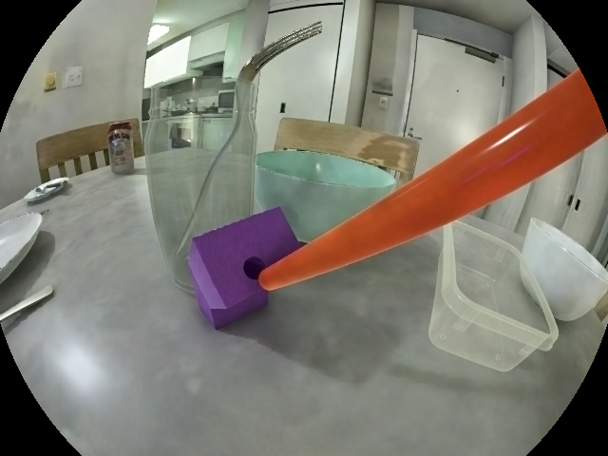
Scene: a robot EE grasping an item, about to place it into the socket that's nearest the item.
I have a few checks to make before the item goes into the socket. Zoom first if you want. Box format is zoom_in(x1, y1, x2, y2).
zoom_in(220, 230, 320, 330)
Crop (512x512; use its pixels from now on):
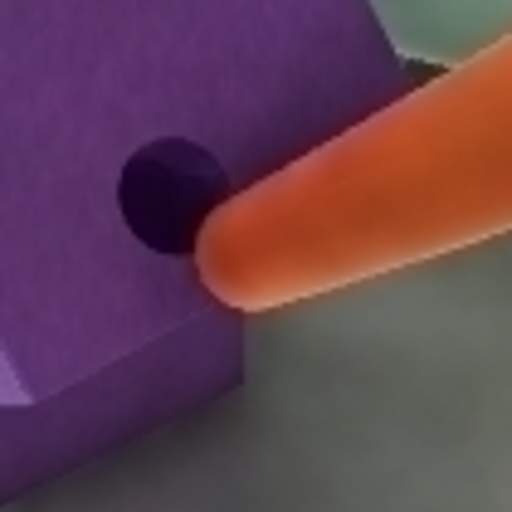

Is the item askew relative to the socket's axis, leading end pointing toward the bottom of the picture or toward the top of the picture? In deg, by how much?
2° down

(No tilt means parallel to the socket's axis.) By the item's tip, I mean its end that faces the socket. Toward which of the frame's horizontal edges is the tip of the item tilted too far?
Toward the bottom edge

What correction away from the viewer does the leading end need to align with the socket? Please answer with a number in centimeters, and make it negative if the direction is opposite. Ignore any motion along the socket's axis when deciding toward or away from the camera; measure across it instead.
-0.20

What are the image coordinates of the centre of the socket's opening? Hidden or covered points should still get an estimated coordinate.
(176, 196)

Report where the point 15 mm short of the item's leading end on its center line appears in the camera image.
(336, 215)

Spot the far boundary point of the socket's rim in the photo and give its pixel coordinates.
(226, 174)

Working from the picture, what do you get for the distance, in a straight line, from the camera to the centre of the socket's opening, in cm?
8.5 cm

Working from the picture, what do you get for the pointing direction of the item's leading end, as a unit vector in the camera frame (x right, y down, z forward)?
[-0.50, 0.36, 0.79]

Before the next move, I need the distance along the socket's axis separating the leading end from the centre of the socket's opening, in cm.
0.32

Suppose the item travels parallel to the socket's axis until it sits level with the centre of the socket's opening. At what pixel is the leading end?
(231, 260)

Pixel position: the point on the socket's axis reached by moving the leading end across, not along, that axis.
(190, 188)
